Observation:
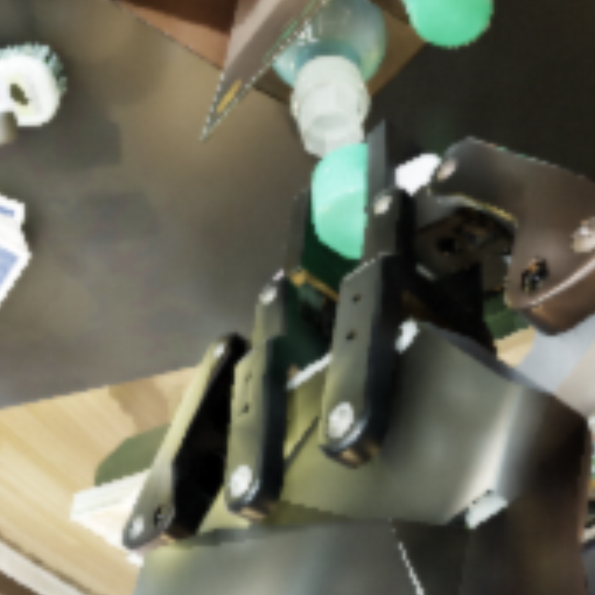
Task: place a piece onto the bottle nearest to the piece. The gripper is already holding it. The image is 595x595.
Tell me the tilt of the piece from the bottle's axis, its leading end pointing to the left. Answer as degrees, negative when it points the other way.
0.6

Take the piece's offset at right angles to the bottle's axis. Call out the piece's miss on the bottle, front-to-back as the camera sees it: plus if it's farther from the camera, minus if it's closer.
-5.9 mm

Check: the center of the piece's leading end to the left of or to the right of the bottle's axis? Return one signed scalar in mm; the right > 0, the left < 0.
6.2

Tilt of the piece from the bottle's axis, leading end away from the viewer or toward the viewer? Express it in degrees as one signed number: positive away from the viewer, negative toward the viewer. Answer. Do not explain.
0.5
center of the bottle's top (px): x=332, y=134
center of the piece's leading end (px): x=357, y=180
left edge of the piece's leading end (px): x=313, y=184
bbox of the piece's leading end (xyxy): [313, 143, 400, 214]
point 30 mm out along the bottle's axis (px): x=336, y=192
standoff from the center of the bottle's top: 32.8 mm
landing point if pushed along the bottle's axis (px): x=350, y=117
